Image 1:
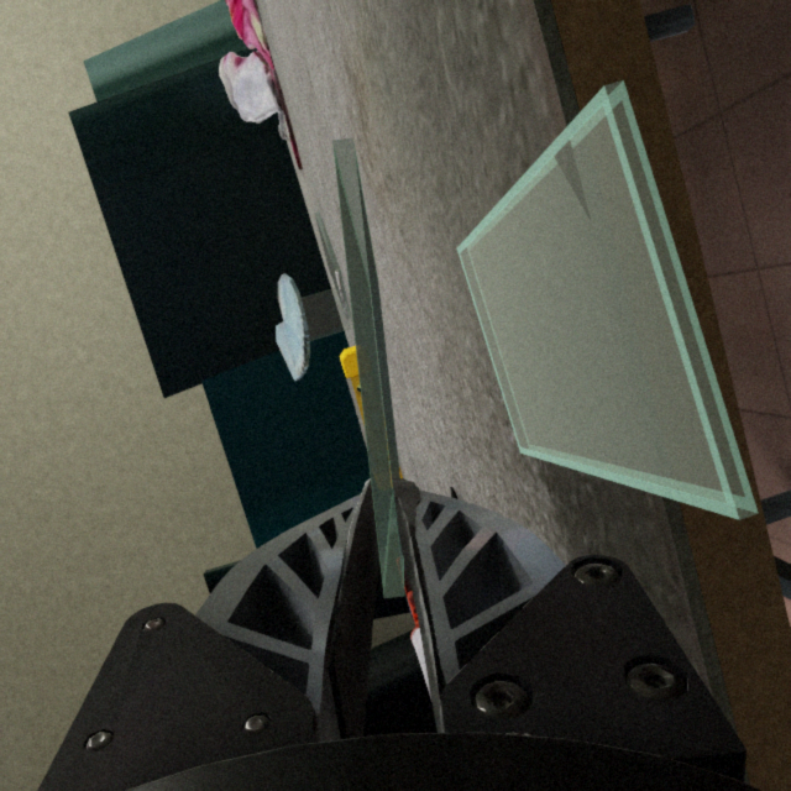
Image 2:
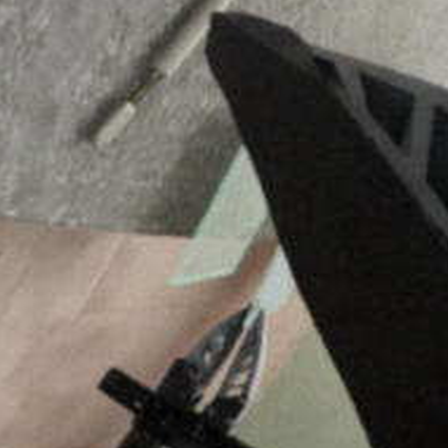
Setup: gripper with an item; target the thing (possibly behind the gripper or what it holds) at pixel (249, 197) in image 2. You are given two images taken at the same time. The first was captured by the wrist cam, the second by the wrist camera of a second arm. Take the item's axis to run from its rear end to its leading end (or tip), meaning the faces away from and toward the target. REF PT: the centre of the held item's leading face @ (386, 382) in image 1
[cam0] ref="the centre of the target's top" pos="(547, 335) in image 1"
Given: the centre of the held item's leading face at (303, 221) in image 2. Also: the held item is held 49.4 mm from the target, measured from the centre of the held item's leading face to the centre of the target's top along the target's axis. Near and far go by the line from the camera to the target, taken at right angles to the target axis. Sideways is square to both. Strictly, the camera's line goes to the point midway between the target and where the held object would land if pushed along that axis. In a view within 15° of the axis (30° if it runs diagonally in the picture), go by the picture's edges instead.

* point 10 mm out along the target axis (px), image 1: (515, 345)
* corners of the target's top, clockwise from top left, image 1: (608, 77), (739, 521), (519, 453), (456, 247)
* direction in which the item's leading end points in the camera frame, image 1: [0.99, -0.11, 0.00]
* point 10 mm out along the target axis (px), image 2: (258, 203)
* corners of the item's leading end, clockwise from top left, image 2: (327, 125), (355, 117), (280, 299), (240, 329)
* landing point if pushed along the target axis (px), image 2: (253, 189)
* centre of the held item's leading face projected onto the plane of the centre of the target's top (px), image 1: (539, 334)
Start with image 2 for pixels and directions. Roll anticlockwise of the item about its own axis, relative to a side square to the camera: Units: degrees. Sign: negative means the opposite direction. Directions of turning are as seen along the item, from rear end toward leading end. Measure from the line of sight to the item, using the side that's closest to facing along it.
15
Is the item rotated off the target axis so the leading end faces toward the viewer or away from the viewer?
toward
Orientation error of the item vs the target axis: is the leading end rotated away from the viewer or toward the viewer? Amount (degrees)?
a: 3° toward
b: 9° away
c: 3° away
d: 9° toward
d
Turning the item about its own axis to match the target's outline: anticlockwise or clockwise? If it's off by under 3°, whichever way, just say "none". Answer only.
none
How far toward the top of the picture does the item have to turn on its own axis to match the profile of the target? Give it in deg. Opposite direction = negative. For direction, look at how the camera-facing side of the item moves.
2
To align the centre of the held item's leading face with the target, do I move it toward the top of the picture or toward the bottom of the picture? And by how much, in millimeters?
down, 7 mm
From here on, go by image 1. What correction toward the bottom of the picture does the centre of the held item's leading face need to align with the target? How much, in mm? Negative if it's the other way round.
1
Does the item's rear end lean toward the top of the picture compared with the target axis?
yes
